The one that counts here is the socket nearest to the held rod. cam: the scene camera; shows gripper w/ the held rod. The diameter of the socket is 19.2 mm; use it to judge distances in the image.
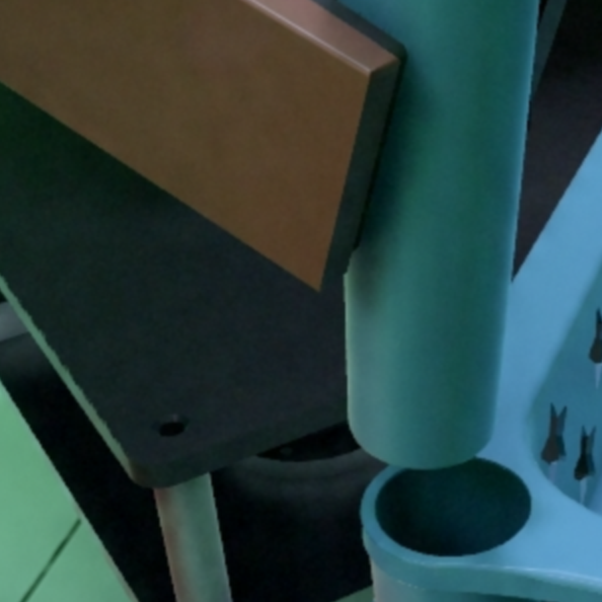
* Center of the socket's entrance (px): (452, 502)
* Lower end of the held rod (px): (422, 426)
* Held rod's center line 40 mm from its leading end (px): (433, 127)
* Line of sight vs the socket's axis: 50°
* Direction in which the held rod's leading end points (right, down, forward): [-0.01, 0.77, 0.64]
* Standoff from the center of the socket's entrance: 12.8 mm
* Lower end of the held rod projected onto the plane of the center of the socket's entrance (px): (427, 508)
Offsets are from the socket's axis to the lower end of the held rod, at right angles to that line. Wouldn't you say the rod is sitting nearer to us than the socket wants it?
Yes
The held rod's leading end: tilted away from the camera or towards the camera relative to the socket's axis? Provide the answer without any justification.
Away
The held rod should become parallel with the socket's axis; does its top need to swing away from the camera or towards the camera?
Away
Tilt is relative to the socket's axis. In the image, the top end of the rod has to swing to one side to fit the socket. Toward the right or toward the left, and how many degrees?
Toward the left, 5°
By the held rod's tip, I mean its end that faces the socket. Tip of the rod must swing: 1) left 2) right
2
